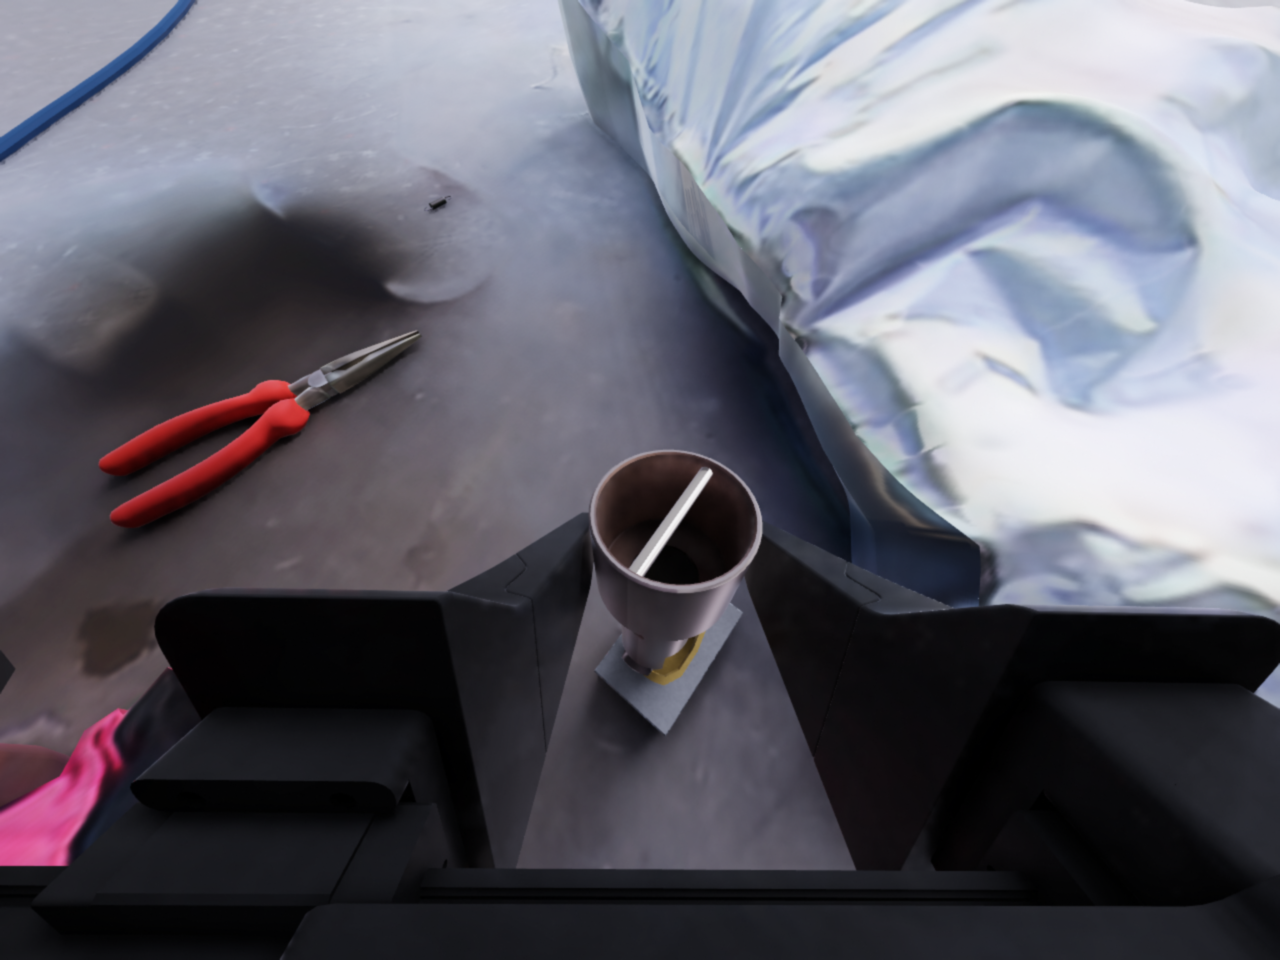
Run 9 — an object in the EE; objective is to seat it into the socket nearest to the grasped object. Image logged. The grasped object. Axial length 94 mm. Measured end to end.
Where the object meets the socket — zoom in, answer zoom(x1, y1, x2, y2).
zoom(480, 450, 840, 810)
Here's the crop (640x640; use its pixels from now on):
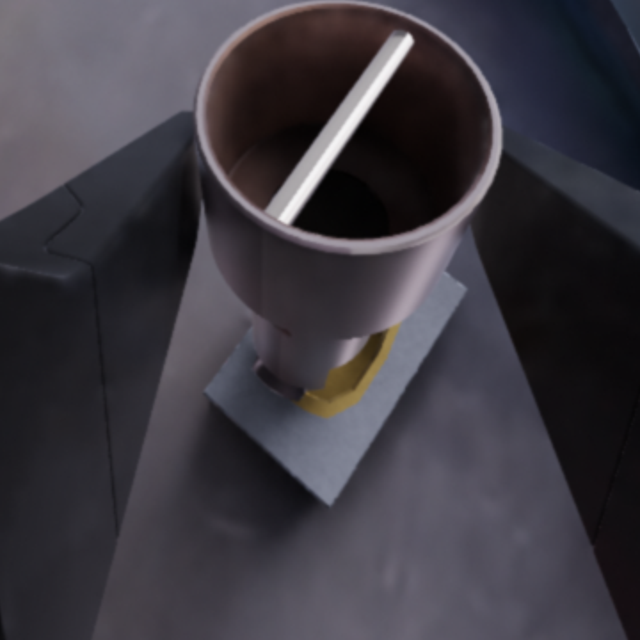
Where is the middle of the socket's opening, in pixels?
(338,326)
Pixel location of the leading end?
(308,329)
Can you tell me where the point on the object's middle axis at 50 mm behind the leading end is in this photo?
(323,242)
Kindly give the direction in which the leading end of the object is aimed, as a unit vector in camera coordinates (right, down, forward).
[-0.03, 0.65, 0.76]
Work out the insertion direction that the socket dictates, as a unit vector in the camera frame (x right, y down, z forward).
[0.02, 0.42, 0.91]
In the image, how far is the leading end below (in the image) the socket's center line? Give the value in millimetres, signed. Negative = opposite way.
+0.8
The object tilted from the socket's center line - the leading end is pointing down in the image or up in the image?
down
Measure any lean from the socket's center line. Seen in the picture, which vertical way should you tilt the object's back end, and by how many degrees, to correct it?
Down, 15.8°
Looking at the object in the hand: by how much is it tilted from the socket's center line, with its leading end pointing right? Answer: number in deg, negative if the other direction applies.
-2.9
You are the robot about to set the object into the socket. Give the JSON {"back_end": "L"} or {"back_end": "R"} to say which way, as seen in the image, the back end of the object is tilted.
{"back_end": "R"}
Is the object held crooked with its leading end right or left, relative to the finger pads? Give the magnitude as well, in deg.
right, 0.2°
